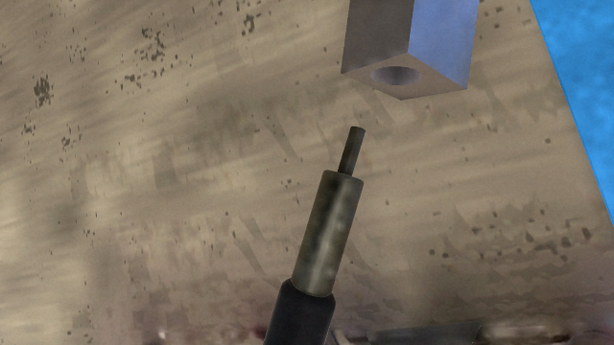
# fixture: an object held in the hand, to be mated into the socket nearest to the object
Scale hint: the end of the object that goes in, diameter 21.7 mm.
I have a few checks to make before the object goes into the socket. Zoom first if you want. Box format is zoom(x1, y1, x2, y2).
zoom(210, 30, 480, 300)
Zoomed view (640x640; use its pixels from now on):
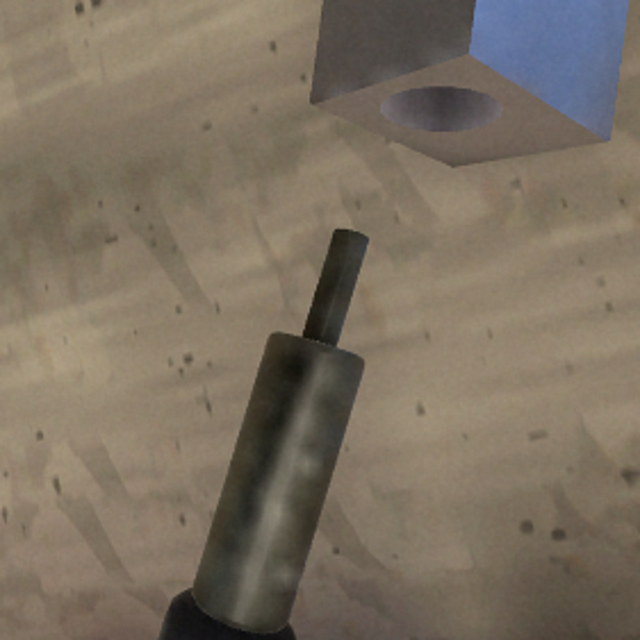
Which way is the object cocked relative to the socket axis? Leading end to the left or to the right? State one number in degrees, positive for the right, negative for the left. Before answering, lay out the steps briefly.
Leading end at (351, 234)
50 mm back along its center line: (285, 452)
If it were straight, that would be at (322, 460)
The difference has a component of 36.2 px to the left
At about 4.62 px/mm, that's 36.2 / 4.62 = 7.8 mm
Its tail end leans asin(7.8 / 50) = 9° that way, so its leading end points to the right
Answer: 9
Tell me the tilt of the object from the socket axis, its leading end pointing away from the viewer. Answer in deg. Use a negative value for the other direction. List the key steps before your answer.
If it were straight, the object would be seen about 79° from end-on
It's seen about 77° from end-on
Its tail end leans 79 - 77 = 2° toward the viewer, so its leading end points away from the viewer
Answer: 2
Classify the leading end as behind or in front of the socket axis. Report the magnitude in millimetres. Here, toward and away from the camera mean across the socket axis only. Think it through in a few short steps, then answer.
Leading end at (351, 234), socket at (439, 111)
Gap along the axis ≈ 25.3 mm
Pushed straight in, it lands at (367, 119)
Its miss has a component of 12.5 px away from the viewer
Scale that way ≈ 1.78 px/mm
Offset = 12.5 / 1.78 = 7.0 mm
Answer: 7.0 mm behind
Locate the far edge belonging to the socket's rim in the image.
(433, 131)
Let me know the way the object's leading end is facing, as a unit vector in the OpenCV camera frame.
[0.29, -0.96, 0.02]
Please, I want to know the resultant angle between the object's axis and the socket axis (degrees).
9
